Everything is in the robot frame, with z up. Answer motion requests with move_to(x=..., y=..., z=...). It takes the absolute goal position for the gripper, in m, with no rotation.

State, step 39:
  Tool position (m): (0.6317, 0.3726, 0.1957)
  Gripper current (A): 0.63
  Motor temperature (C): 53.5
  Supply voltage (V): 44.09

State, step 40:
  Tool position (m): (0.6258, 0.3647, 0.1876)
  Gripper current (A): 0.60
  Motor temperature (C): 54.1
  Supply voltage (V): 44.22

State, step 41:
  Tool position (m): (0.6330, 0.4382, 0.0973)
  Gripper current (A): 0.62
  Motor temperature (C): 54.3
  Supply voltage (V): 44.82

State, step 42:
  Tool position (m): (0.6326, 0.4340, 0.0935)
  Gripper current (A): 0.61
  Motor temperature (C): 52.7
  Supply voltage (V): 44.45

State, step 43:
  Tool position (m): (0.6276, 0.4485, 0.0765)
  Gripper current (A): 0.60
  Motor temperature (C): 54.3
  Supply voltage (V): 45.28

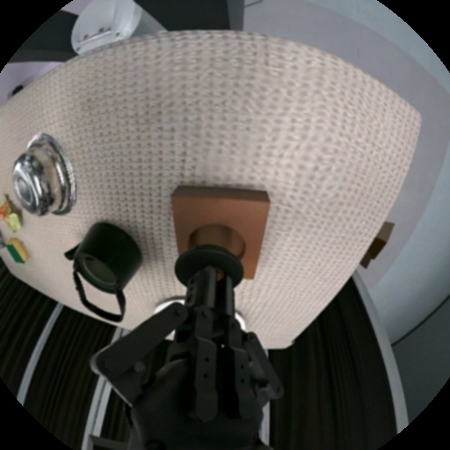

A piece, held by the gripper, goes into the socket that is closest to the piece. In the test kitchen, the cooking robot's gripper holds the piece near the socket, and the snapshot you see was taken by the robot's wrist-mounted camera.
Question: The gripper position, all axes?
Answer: (0.6276, 0.4485, 0.0765)
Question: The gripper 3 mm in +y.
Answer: move_to(x=0.6276, y=0.4515, z=0.0765)
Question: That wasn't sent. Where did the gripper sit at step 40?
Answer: (0.6258, 0.3647, 0.1876)
